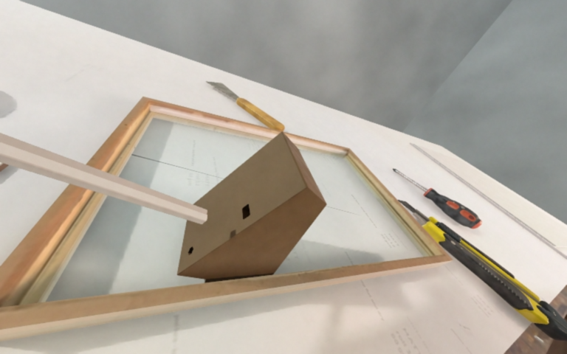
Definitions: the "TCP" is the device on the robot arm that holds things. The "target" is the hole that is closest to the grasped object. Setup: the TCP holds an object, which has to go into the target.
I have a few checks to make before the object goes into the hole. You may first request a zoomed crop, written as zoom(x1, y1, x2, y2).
zoom(150, 160, 260, 270)
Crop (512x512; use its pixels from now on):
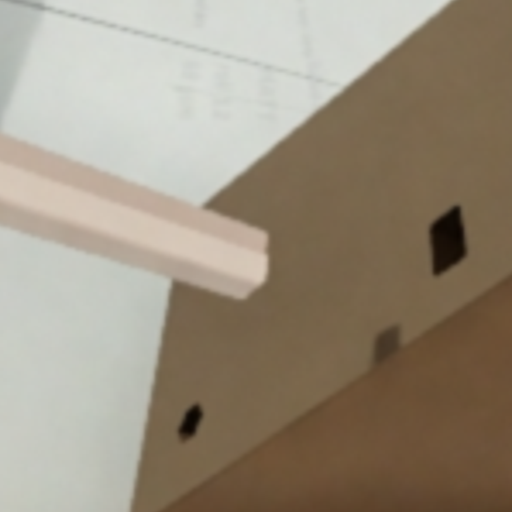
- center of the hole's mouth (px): (447, 240)
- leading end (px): (256, 265)
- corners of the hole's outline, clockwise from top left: (429, 224), (460, 202), (467, 256), (433, 279)
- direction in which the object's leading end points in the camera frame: [0.63, 0.45, 0.64]
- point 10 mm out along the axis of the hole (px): (363, 197)
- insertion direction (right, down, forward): [0.59, 0.49, 0.65]
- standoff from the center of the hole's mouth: 14.4 mm
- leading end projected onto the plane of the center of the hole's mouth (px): (392, 319)
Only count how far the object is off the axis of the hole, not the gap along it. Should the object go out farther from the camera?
No
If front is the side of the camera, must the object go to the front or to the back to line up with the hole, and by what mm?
To the front, 2.1 mm.
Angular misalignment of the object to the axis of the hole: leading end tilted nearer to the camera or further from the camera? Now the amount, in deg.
nearer, 2°
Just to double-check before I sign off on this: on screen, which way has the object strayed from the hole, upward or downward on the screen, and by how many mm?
Downward, 8.4 mm
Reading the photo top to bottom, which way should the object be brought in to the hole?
Toward the top
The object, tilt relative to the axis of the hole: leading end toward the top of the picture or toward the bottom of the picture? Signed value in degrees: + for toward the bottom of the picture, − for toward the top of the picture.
-3
